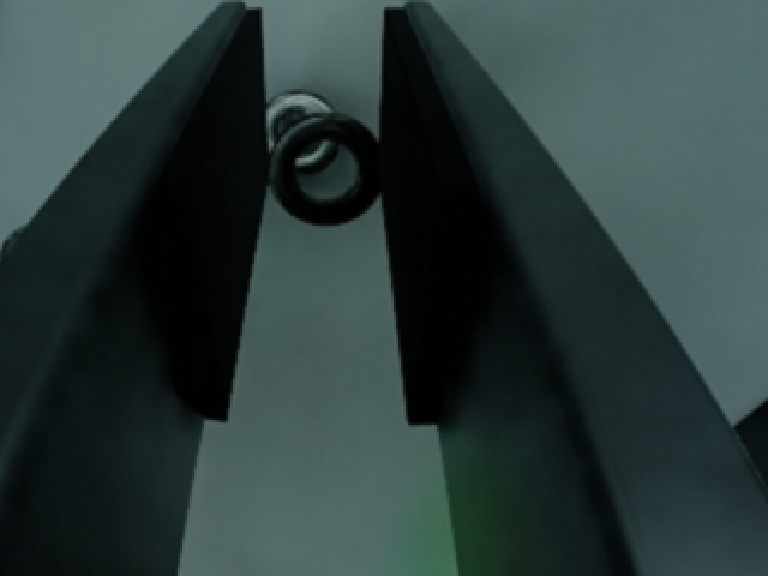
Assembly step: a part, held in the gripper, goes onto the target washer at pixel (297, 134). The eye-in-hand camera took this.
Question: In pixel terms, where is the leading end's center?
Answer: (326, 168)
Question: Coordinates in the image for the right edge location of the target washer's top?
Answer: (341, 135)
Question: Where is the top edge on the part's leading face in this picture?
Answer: (325, 111)
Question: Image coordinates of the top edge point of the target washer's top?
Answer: (296, 90)
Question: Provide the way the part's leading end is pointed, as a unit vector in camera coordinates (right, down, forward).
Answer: [-0.01, -0.25, 0.97]
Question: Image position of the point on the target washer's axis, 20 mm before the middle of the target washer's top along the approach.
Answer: (272, 155)
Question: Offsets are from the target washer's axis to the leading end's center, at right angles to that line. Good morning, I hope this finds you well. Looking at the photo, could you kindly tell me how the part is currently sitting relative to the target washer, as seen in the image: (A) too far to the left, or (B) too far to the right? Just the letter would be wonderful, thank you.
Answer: B
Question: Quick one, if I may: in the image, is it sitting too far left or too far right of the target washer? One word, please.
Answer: right
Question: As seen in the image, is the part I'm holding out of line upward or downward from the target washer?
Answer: upward
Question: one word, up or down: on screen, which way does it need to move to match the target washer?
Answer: down
